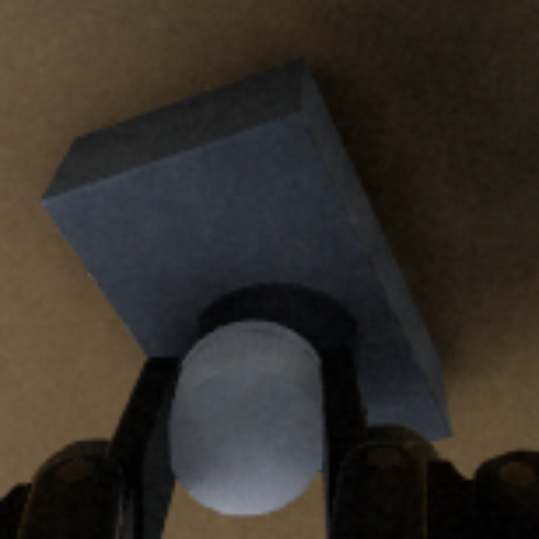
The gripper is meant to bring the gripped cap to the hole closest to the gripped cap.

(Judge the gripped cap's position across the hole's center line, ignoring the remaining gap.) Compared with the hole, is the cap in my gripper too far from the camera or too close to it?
It's too far from the camera.

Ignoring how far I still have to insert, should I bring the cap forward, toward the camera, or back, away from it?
I should bring it forward.

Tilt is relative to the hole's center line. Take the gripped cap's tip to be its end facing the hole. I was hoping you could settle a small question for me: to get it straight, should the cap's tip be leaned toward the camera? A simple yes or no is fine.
Yes

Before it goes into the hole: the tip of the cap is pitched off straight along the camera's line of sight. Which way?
Away from the lens

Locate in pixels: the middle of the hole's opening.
(277, 349)

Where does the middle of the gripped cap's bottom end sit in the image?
(252, 392)

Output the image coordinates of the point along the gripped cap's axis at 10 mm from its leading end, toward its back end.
(249, 421)

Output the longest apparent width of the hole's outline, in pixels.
174

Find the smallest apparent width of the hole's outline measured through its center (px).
126

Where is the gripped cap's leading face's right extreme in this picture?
(327, 396)

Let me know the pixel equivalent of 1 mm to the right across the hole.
4.8

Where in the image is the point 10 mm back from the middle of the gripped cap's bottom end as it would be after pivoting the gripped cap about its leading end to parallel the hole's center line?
(248, 435)

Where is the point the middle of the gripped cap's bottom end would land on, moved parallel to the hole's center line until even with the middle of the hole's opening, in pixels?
(254, 370)

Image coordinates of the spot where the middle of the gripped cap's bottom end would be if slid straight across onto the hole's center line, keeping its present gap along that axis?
(275, 371)
